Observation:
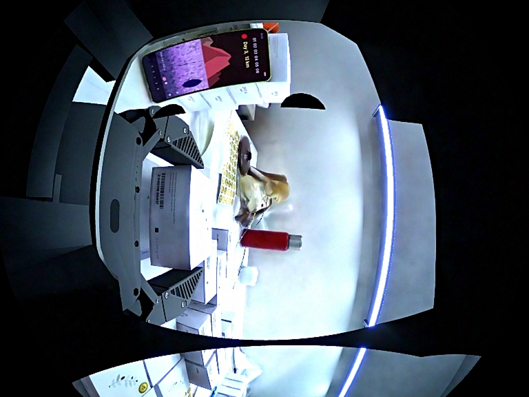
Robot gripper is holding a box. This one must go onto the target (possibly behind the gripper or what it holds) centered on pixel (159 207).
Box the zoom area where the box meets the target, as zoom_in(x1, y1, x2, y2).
zoom_in(40, 120, 230, 310)
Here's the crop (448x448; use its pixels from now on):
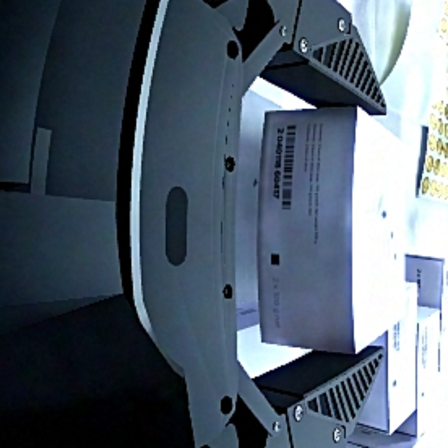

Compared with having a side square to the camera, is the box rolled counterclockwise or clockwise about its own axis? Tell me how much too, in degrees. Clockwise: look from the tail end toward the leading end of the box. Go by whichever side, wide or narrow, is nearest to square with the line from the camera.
0°

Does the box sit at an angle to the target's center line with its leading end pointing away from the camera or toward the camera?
Toward

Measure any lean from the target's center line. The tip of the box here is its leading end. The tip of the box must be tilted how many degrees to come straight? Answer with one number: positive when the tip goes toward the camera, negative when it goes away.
-11°

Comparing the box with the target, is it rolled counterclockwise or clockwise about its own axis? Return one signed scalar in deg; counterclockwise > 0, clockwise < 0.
4

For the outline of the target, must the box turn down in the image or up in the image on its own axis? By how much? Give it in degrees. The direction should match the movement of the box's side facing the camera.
4° up

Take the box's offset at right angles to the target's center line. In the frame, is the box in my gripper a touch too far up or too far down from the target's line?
down

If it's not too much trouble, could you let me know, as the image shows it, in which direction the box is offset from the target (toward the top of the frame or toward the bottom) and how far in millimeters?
Toward the bottom of the frame, 10.0 mm
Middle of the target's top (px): [282, 206]
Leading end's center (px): [301, 228]
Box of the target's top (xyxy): [212, 86, 339, 304]
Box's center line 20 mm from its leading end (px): [335, 229]
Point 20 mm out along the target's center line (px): [310, 209]
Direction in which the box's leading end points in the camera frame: [-1.00, 0.00, -0.04]
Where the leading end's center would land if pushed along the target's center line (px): [281, 225]
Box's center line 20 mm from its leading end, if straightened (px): [331, 232]
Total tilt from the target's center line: 12°
